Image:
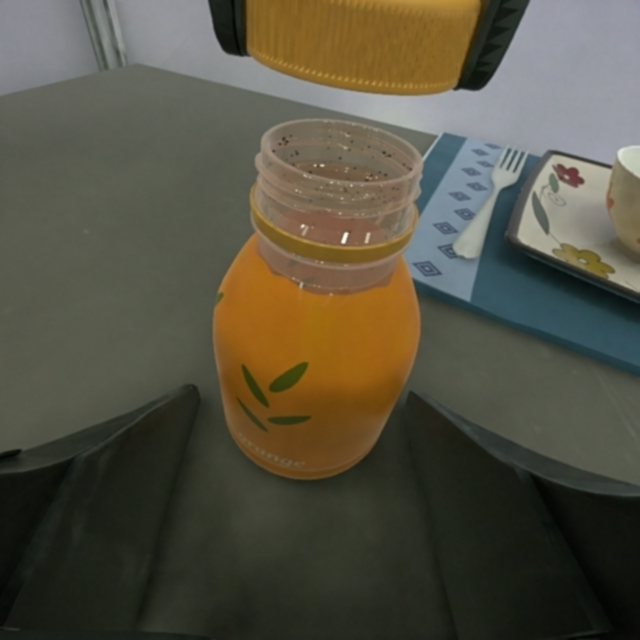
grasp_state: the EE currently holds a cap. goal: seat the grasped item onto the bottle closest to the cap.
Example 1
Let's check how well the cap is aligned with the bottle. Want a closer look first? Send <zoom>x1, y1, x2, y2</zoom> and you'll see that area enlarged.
<zoom>220, 0, 510, 290</zoom>
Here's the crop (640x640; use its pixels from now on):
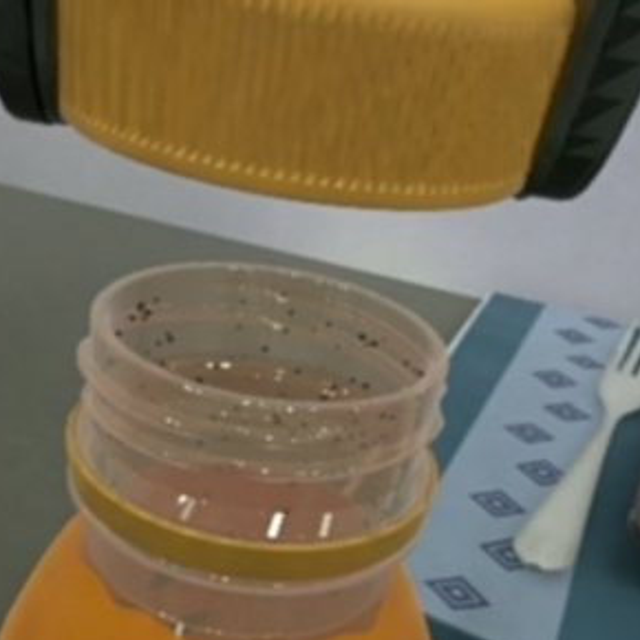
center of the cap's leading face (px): (294, 135)
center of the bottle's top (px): (271, 324)
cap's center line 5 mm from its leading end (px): (305, 63)
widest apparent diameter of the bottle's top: 364 px
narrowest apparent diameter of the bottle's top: 138 px
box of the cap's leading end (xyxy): [61, 80, 524, 212]
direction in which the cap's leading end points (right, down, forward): [-0.12, 0.68, 0.73]
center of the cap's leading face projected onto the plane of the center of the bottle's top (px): (270, 304)
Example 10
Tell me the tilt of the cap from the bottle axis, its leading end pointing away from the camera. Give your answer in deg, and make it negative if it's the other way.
+1
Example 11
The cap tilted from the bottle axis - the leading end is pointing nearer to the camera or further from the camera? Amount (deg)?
further, 1 deg
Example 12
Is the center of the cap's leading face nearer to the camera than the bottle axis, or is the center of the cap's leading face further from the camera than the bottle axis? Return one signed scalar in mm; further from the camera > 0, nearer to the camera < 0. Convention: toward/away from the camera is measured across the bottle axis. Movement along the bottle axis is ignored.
+5.2
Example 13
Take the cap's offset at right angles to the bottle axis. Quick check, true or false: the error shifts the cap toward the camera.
False
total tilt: 1 deg
